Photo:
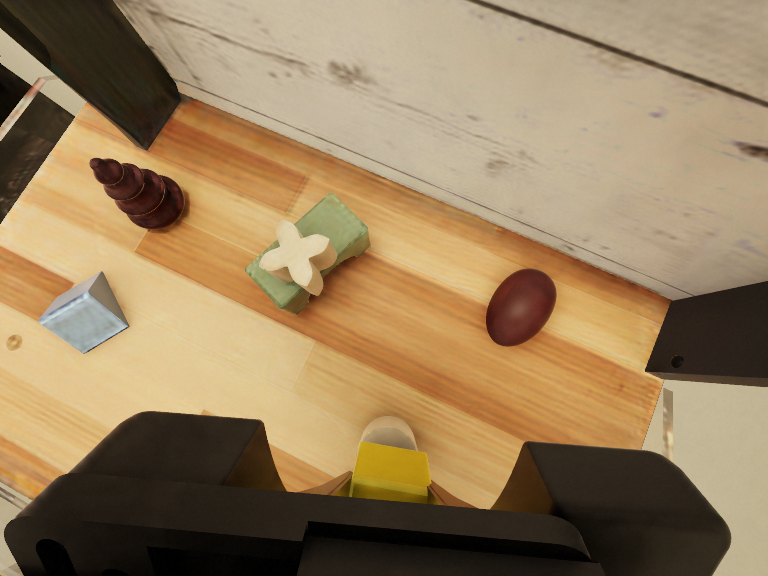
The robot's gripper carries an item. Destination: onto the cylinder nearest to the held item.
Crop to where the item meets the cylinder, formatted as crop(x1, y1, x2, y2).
crop(300, 400, 460, 560)
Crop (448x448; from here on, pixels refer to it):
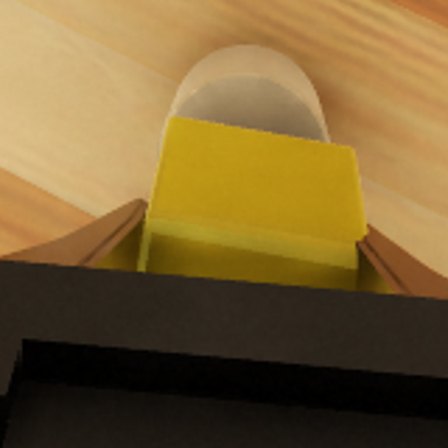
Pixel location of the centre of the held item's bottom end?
(247, 219)
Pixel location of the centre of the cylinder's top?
(244, 166)
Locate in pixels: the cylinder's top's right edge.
(333, 172)
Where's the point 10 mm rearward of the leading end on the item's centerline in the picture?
(245, 257)
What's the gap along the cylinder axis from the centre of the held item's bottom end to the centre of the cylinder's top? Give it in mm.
Can't tell exactly when looking along the axis: probably 3 to 22 mm. A look from the side would help.
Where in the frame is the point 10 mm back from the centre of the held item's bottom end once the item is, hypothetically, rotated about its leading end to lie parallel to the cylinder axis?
(246, 242)
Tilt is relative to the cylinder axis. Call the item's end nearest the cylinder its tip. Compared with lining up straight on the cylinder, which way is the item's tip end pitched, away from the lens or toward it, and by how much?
Toward the lens, 12.5°
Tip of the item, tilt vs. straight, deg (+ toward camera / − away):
12.5°
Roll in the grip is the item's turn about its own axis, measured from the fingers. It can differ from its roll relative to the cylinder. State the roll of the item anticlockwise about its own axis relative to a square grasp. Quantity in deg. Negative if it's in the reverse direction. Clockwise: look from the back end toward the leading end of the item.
-5.6
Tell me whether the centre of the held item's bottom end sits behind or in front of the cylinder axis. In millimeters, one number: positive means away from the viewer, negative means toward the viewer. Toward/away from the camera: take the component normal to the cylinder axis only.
6.2
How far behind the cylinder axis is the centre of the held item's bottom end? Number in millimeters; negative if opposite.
6.2
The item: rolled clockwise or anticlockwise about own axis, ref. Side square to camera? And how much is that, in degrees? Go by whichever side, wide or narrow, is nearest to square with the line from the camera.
Clockwise, 6.5°
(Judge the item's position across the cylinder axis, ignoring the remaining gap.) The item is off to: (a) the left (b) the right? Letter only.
b
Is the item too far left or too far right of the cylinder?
right
